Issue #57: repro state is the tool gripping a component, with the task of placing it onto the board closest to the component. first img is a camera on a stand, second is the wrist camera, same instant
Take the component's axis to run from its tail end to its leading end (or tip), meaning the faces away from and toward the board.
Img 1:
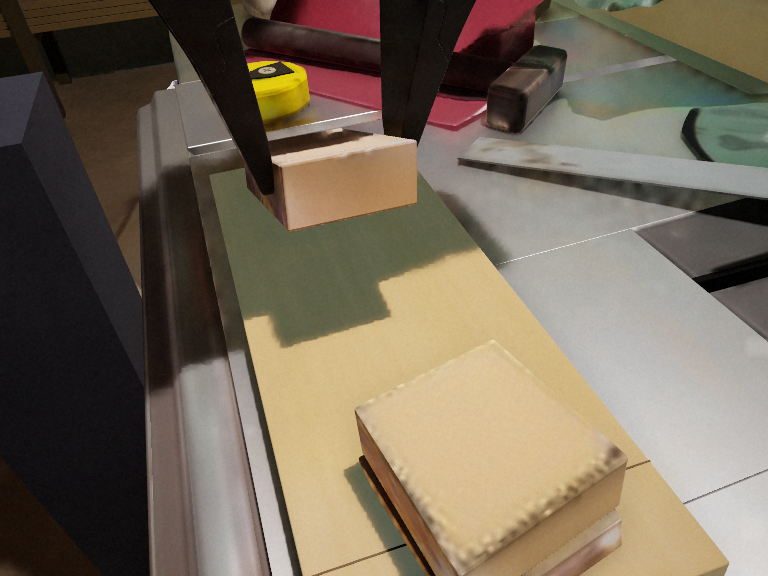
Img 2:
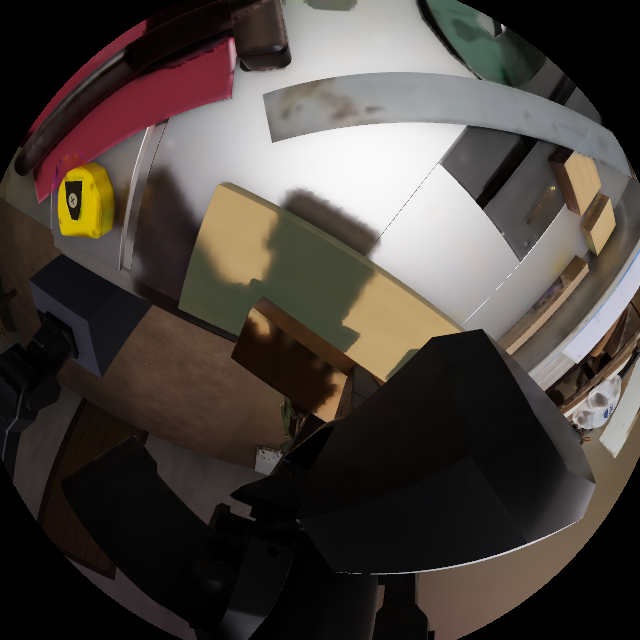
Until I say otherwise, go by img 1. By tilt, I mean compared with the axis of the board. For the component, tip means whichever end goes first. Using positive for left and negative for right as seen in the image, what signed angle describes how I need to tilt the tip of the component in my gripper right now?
3.4°
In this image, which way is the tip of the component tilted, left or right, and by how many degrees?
Right, 3.4 degrees
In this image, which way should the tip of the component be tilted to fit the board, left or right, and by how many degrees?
Left, 3.4 degrees
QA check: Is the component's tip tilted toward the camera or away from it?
The tip is tilted 20.9° toward the camera.
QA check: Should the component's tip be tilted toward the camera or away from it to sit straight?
The tip should be tilted 20.9° away from the camera.
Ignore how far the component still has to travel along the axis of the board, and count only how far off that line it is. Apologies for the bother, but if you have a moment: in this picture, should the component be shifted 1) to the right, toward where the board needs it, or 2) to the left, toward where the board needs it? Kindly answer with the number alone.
1
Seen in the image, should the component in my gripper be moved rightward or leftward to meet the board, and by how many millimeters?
Rightward, 16 mm
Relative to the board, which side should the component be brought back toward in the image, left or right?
Right
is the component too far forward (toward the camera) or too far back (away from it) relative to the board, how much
too far back, 21 mm
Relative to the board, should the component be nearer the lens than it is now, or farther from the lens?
Nearer
